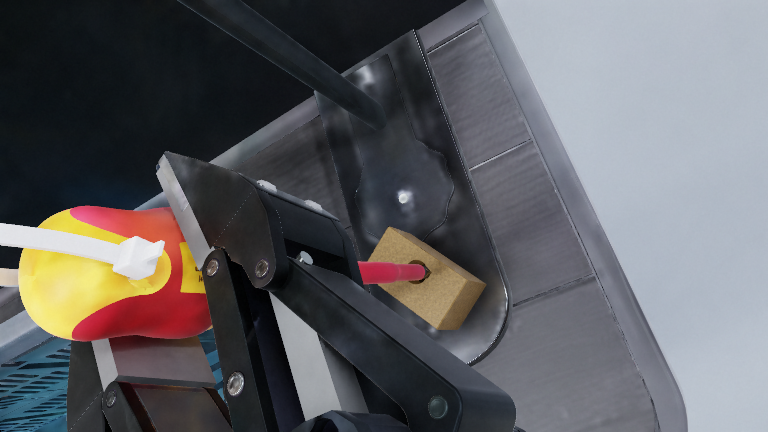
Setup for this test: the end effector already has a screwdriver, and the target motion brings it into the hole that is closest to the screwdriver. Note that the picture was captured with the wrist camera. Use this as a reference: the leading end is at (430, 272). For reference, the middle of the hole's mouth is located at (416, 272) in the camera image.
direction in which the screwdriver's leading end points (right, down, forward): [0.44, 0.08, 0.89]
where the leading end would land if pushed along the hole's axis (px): (430, 272)

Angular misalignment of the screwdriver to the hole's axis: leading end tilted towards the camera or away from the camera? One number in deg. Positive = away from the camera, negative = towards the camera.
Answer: 1
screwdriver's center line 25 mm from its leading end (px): (410, 272)

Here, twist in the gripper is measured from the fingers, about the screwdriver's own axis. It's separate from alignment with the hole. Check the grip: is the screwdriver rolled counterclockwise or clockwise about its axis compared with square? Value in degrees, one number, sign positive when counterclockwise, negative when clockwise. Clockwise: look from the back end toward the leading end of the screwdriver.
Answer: 5
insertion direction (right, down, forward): [0.44, 0.17, 0.88]
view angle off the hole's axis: 24°

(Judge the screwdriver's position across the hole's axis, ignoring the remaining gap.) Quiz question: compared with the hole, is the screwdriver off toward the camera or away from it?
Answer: Toward it

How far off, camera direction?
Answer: 8.1 mm too close to the camera.

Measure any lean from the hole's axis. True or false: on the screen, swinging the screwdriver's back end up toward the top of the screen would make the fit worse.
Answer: False
